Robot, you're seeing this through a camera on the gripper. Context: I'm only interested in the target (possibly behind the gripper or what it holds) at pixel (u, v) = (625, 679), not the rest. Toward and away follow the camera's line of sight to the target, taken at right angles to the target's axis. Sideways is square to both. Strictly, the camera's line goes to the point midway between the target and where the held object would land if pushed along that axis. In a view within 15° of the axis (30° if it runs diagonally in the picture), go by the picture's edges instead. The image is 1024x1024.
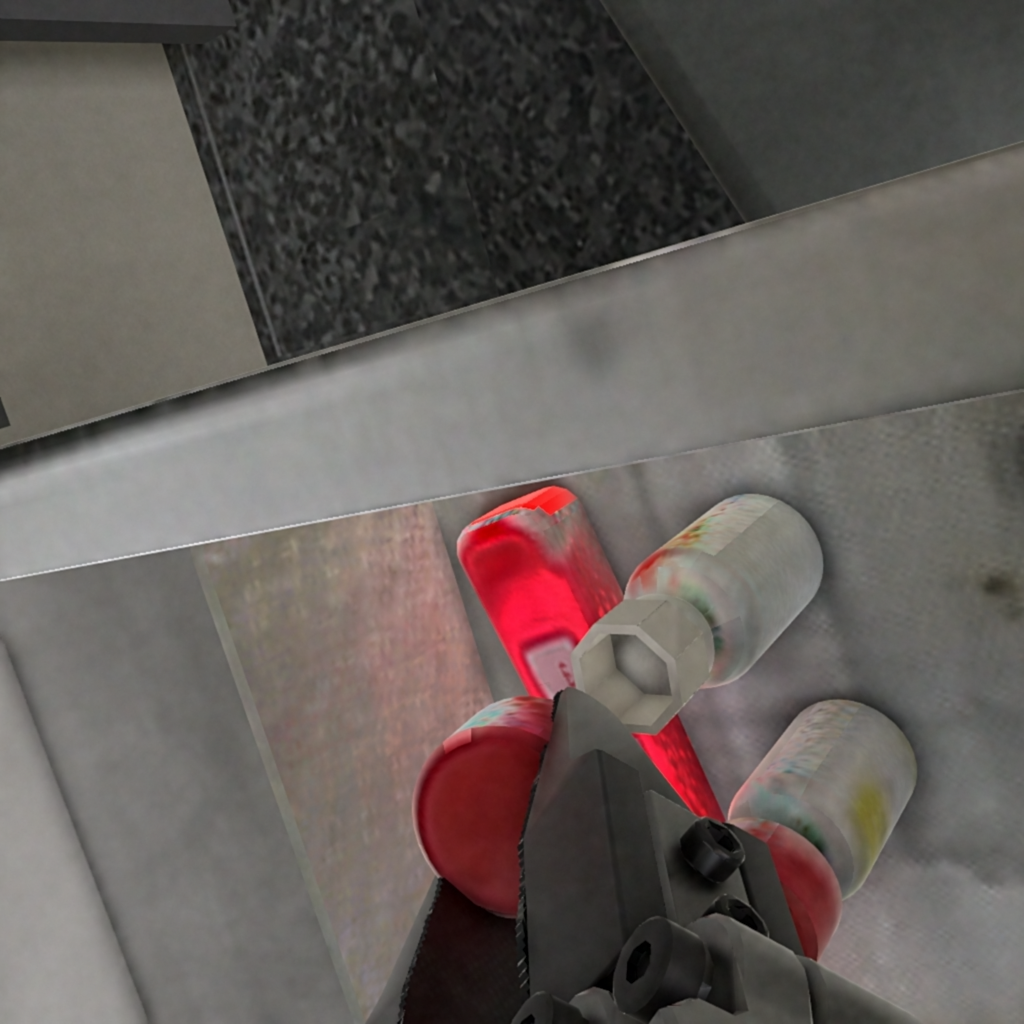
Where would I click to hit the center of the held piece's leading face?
(537, 785)
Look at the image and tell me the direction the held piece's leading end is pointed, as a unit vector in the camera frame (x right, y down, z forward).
[0.32, -0.15, 0.93]
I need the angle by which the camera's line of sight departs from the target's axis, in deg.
37.0
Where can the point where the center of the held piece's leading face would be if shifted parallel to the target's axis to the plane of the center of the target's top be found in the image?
(638, 688)
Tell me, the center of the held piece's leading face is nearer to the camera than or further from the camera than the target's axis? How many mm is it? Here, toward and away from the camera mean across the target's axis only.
0.6 mm nearer
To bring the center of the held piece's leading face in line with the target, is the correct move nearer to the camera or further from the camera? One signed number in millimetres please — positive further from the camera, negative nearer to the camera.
0.6
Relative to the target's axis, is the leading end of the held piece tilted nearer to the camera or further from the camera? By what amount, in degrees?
15.7° further
